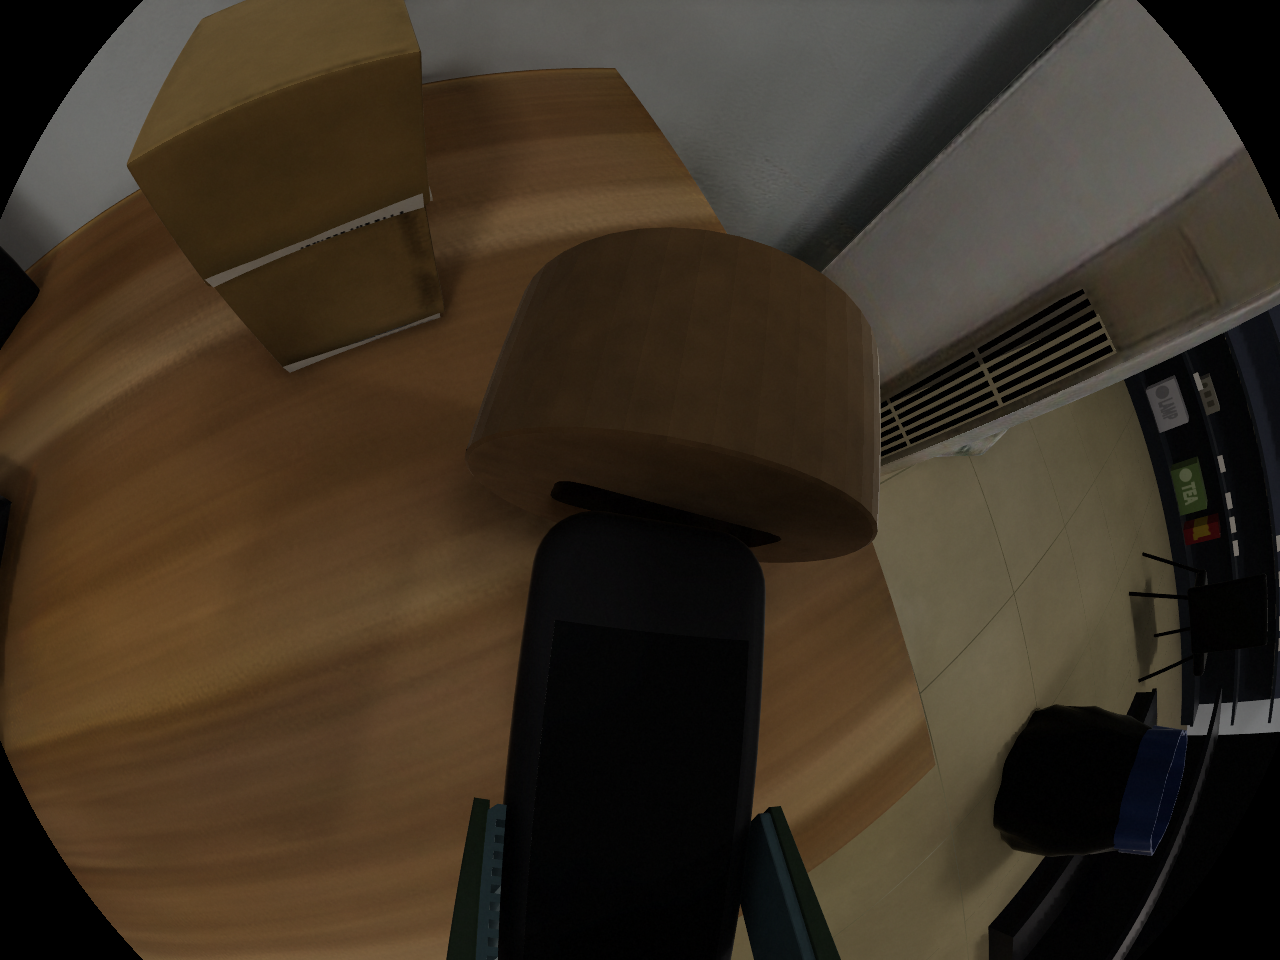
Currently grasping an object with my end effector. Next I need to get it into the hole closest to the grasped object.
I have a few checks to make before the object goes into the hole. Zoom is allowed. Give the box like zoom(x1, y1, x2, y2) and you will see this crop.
zoom(290, 180, 1070, 960)
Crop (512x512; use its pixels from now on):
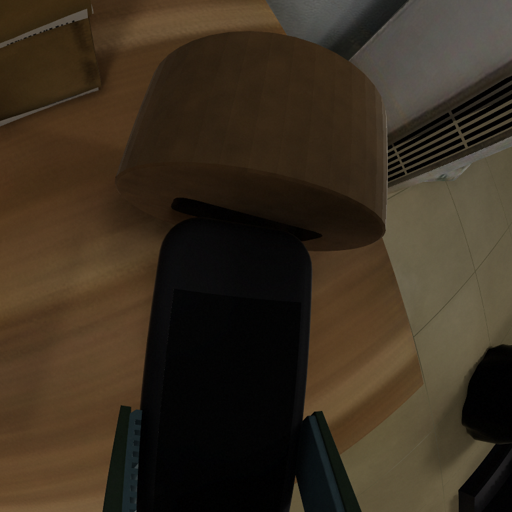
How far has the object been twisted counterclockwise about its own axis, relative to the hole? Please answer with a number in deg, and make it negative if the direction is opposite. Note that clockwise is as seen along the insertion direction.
3
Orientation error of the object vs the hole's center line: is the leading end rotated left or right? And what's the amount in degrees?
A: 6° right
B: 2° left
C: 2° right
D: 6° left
D
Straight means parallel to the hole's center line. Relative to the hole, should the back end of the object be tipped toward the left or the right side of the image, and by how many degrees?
Toward the left side, 6 degrees
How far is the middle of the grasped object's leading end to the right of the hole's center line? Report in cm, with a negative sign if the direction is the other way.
-0.30
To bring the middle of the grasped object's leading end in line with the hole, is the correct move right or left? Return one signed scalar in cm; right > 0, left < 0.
0.30
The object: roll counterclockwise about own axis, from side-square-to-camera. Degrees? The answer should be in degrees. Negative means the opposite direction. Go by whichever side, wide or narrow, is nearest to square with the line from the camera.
-14
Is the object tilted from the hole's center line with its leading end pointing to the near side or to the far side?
far side
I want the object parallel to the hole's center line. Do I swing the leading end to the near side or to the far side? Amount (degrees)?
near side, 7°
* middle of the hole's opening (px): [247, 222]
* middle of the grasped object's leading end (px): [238, 228]
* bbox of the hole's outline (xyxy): [169, 194, 329, 242]
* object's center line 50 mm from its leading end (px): [227, 349]
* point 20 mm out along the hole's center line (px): [238, 268]
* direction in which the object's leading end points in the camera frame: [0.09, -0.91, 0.41]
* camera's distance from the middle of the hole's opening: 13.3 cm
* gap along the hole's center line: 0.33 cm
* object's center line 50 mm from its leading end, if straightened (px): [214, 345]
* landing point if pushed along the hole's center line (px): [240, 221]
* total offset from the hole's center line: 0.30 cm
